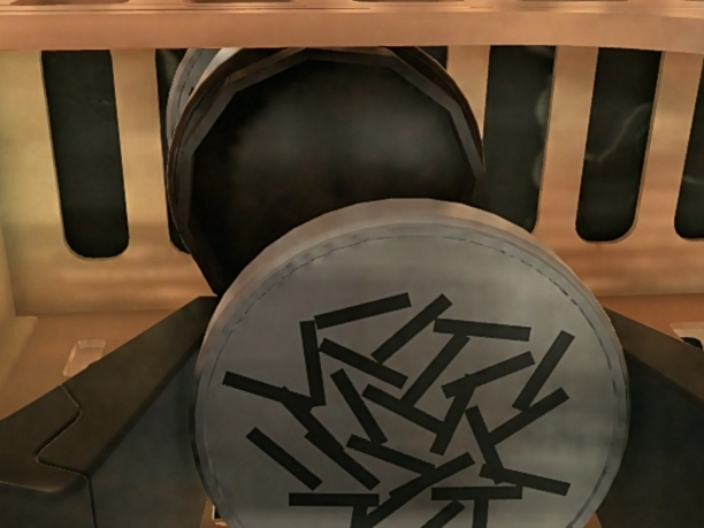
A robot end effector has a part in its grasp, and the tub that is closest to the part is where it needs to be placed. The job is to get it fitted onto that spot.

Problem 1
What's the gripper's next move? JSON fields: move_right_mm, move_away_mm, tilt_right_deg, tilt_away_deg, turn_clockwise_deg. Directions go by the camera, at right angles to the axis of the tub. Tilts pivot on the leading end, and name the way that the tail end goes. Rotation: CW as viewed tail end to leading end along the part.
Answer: {"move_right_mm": -2.5, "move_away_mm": -17.1, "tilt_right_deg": 2, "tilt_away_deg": 7, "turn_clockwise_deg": 0}
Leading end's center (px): (401, 390)
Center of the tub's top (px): (331, 203)
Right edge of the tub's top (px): (484, 163)
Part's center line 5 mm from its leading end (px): (405, 413)
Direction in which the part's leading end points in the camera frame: [0.01, -0.26, 0.97]
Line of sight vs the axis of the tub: 22°
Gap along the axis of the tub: 20.3 mm
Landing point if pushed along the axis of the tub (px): (376, 306)
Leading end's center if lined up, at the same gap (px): (347, 271)
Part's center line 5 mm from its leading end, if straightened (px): (408, 417)
